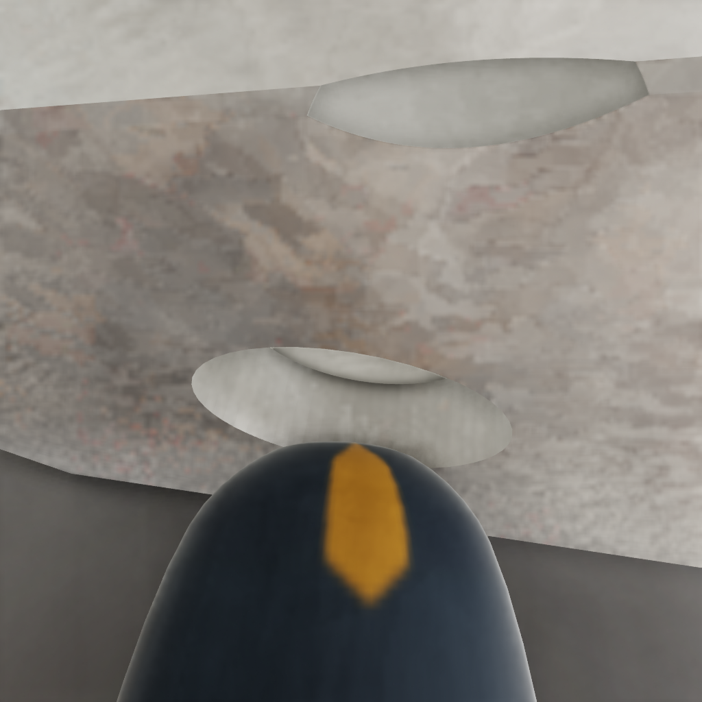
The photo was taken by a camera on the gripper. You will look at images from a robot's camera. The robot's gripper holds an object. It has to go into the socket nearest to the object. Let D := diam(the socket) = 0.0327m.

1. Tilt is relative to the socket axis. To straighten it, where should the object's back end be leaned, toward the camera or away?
It should be leaned toward the camera.

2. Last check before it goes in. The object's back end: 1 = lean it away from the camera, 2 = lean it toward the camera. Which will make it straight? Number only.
2

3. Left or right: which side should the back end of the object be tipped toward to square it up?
Left
